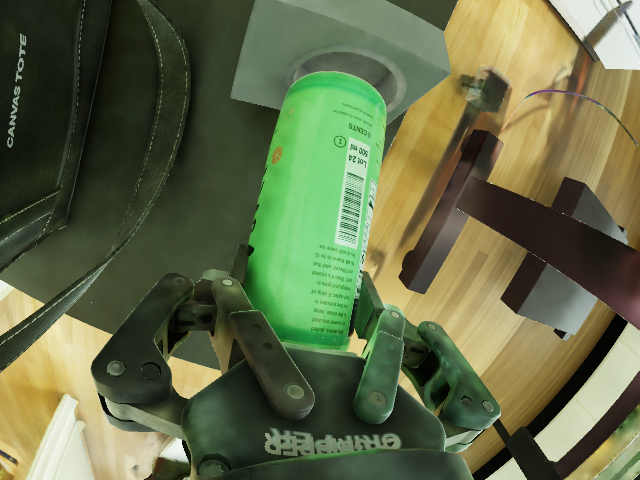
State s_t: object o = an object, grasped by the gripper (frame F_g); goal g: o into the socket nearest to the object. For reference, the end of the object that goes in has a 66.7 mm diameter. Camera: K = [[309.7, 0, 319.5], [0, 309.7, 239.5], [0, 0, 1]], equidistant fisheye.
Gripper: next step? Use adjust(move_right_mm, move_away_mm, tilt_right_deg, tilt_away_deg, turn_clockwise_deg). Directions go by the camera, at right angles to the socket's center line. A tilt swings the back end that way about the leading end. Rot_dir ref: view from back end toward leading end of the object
adjust(4.5, -2.5, 5, 0, 0)

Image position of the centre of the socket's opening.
(345, 88)

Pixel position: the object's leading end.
(337, 99)

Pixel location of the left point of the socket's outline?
(292, 84)

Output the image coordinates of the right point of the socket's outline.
(396, 94)

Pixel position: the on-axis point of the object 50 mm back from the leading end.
(323, 165)

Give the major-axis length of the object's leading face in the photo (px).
91 px

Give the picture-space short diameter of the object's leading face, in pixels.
53 px

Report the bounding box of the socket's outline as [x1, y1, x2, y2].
[293, 51, 397, 116]

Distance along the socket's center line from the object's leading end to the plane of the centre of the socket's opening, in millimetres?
9 mm

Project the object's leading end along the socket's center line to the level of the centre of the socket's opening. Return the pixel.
(338, 89)

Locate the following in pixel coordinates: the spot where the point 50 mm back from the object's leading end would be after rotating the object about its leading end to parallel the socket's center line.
(330, 166)

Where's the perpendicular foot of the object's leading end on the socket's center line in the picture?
(344, 97)
